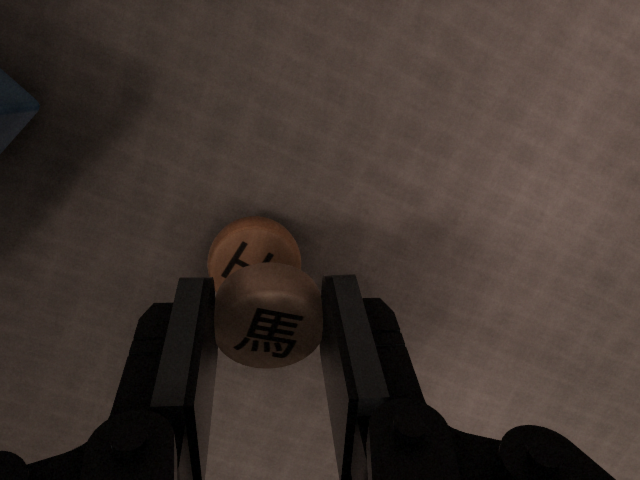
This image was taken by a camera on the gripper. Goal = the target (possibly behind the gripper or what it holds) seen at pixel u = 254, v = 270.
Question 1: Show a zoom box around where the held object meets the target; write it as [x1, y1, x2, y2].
[150, 130, 360, 340]
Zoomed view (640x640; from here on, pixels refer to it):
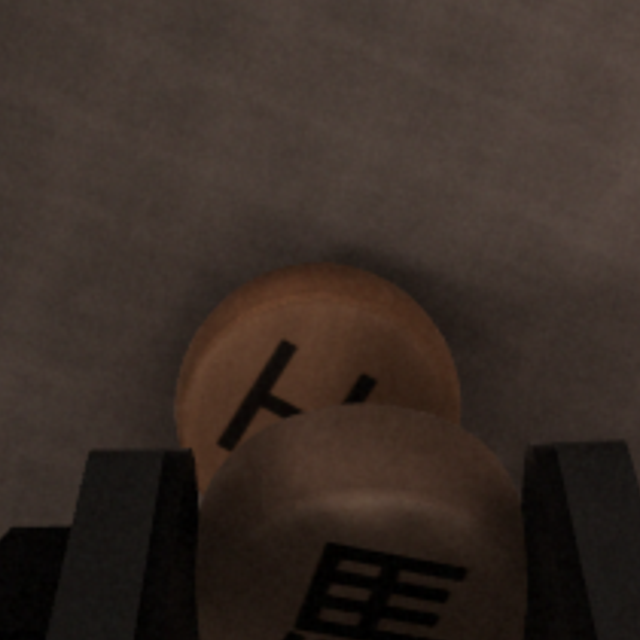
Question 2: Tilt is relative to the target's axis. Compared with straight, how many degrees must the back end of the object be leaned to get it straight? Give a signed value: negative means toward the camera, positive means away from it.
-18°
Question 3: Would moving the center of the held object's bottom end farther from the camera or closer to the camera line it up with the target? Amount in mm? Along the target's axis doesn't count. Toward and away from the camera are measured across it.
Farther, 0.5 mm
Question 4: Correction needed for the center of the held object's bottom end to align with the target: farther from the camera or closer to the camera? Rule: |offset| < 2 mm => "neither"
neither
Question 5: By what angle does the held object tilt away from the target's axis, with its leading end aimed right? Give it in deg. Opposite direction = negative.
1
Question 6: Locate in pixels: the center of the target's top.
(319, 429)
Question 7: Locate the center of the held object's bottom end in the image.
(361, 520)
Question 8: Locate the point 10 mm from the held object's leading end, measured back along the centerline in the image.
(363, 616)
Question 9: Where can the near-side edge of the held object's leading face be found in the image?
(356, 395)
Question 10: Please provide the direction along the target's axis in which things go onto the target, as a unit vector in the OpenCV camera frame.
[-0.11, -0.34, 0.93]
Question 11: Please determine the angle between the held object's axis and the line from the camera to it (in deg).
44 degrees
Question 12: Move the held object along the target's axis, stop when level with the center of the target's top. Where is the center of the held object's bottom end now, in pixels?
(355, 422)
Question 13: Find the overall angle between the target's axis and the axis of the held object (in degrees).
18 degrees
